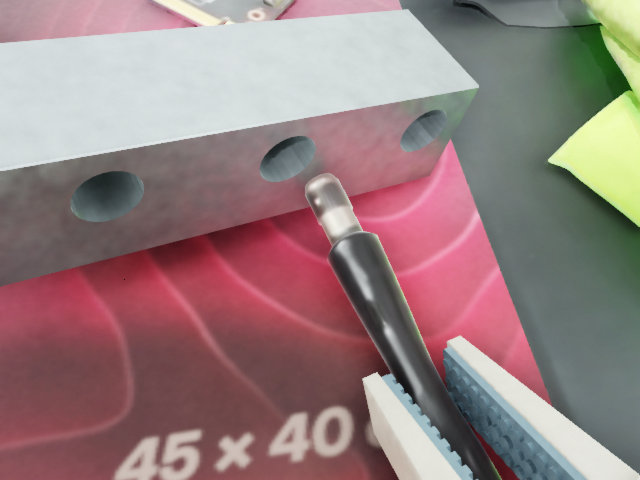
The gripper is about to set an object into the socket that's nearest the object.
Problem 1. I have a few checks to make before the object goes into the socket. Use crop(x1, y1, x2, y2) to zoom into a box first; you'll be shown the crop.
crop(140, 80, 430, 370)
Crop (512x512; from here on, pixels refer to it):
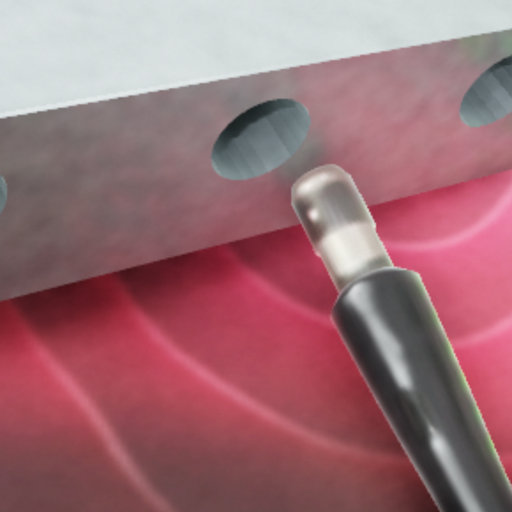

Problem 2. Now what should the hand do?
Tilt the object's back end 7 degrees right and 6 degrees closer to the camera, pivoting on its leading end. Shift the object 4.0 mm left and 14.9 mm closer to the camera. Then guide it straight in.
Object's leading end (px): (316, 180)
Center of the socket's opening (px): (261, 140)
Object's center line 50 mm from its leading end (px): (445, 443)
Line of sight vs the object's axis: 65 degrees
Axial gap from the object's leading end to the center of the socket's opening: 2.7 mm
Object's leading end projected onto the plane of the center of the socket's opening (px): (308, 169)
